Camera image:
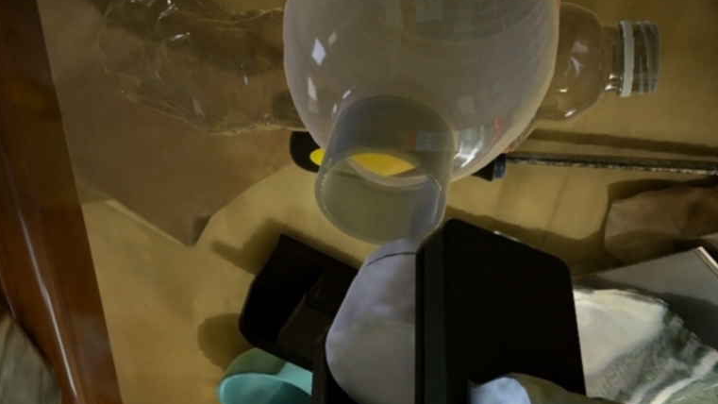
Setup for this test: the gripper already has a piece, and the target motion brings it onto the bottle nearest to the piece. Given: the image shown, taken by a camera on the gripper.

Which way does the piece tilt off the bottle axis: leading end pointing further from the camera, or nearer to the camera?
further

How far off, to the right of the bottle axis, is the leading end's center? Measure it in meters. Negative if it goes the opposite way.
0.014

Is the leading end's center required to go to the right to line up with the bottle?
no

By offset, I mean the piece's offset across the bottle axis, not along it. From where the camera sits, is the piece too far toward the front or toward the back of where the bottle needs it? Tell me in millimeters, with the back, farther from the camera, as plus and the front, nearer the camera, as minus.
-16 mm

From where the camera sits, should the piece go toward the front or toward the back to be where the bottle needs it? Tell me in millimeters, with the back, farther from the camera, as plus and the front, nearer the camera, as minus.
+16 mm

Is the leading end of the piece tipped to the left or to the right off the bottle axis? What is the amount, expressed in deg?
10° right

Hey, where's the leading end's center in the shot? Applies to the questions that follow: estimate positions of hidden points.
(439, 303)

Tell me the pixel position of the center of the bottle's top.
(378, 200)

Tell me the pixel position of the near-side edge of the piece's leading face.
(457, 242)

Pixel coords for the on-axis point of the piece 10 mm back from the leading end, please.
(419, 351)

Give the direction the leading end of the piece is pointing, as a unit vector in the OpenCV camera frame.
[0.35, -0.66, 0.67]

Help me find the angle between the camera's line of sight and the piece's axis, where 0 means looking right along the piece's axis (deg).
48

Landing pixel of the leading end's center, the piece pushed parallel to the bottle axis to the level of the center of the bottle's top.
(465, 153)
